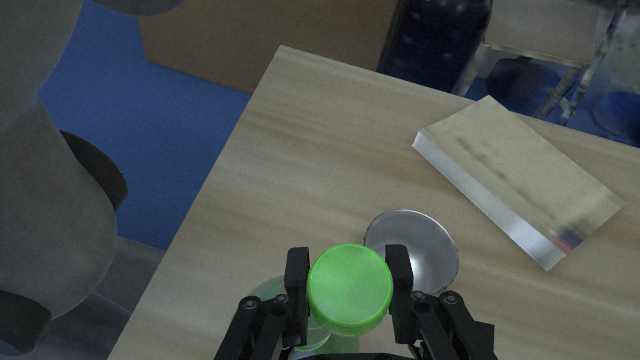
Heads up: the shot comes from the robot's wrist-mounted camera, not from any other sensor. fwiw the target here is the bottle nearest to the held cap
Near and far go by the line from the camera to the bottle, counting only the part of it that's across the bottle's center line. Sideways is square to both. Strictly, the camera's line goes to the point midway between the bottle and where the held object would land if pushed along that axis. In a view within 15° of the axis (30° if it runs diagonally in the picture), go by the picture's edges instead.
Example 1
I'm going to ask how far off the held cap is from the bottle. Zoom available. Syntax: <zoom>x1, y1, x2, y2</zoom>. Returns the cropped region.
<zoom>180, 100, 440, 360</zoom>
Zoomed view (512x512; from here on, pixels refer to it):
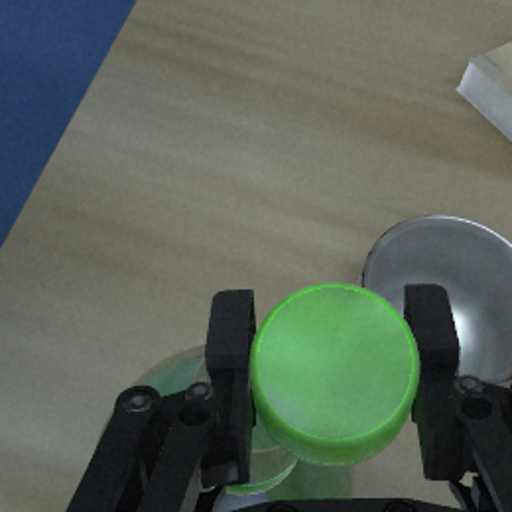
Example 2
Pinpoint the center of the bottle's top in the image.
(254,393)
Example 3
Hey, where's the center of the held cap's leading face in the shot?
(332,384)
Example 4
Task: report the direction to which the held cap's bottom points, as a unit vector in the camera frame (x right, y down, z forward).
[0.06, 0.47, 0.88]
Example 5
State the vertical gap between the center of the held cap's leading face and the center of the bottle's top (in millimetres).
6.7
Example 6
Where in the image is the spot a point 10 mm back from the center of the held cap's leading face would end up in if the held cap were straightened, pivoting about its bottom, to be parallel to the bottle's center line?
(342,362)
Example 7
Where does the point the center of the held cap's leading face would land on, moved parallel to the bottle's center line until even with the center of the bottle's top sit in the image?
(325,397)
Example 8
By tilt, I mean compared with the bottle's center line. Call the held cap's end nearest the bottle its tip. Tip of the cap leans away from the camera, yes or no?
Yes
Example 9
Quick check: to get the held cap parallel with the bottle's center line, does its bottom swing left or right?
Left
